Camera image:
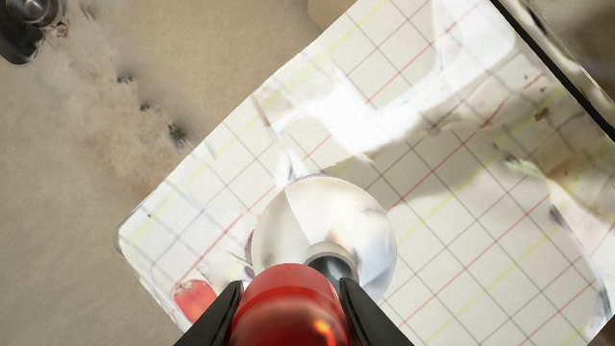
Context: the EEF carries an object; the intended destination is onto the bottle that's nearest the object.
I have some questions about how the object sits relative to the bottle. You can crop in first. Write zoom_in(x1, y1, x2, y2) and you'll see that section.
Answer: zoom_in(190, 126, 410, 346)
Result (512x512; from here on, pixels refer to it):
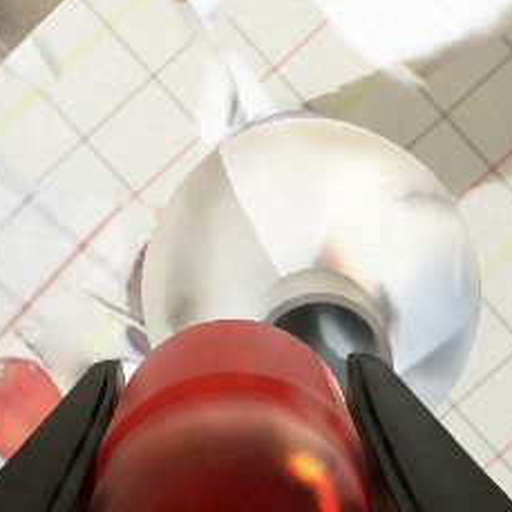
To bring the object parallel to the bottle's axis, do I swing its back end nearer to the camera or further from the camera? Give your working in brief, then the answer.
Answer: If it were straight, the object would be seen about 24° from end-on
It's seen about 22° from end-on
Its back end leans 24 - 22 = 2° nearer to the camera, so its leading end points further from the camera
Final answer: further
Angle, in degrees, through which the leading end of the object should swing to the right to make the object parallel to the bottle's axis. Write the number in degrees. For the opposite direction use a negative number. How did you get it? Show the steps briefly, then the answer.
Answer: Leading end at (232, 430)
10 mm back along its center line: (231, 467)
If it were straight, that would be at (225, 471)
The difference has a component of 5.8 px to the right
At about 9.17 px/mm, that's 5.8 / 9.17 = 0.6 mm
Its back end leans asin(0.6 / 10) = 3° that way, so its leading end points to the left
Final answer: 3
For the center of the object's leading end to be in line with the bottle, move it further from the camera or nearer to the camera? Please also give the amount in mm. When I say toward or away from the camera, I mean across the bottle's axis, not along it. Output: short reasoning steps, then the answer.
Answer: Leading end at (232, 430), bottle at (320, 364)
Gap along the axis ≈ 24.8 mm
Pushed straight on, it lands at (242, 359)
Its miss has a component of 3.7 px nearer to the camera
Scale that way ≈ 6.44 px/mm
Offset = 3.7 / 6.44 = 0.6 mm
Final answer: further, 0.6 mm
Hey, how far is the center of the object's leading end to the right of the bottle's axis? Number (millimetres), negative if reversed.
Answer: -12.0
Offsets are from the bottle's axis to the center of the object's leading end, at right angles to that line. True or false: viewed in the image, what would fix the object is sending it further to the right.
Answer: True
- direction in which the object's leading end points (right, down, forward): [-0.05, 0.02, 1.00]
